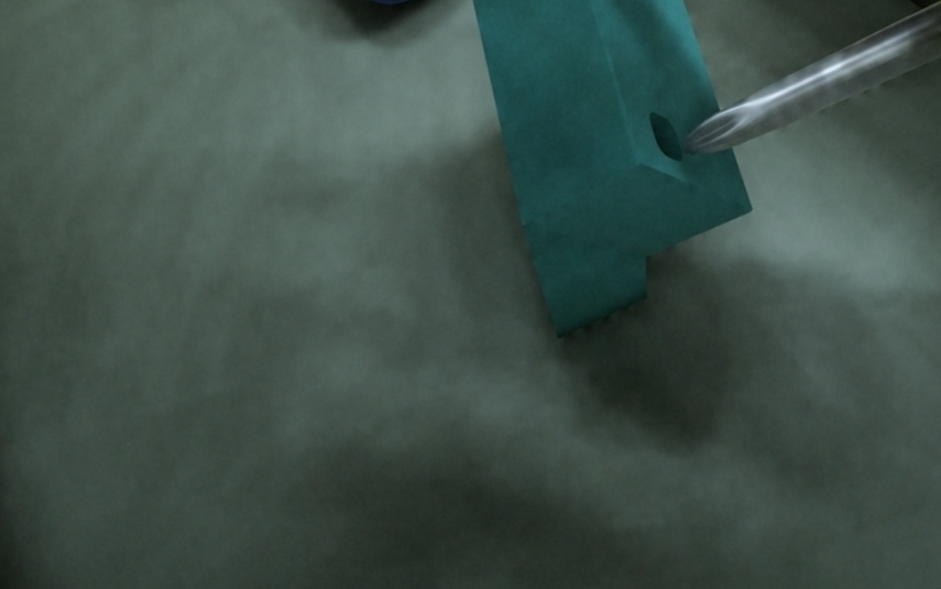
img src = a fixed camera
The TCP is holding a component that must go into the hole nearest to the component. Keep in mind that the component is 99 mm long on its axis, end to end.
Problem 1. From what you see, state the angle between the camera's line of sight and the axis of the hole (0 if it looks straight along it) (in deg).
69°
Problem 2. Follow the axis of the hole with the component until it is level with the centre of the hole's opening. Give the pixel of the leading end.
(676, 153)
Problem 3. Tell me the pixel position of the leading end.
(687, 147)
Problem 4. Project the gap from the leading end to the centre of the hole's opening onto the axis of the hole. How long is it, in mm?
2 mm
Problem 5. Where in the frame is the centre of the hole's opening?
(666, 136)
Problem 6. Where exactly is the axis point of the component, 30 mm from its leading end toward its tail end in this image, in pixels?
(898, 47)
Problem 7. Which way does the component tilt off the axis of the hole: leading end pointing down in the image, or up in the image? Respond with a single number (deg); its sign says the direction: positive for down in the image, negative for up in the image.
-2
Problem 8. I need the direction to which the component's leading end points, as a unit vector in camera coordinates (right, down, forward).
[-0.68, 0.31, 0.67]
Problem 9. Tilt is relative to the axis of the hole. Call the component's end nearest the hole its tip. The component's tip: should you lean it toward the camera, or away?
toward
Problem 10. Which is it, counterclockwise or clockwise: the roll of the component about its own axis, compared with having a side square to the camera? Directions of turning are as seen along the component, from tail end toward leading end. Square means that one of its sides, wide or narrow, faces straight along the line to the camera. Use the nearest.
clockwise
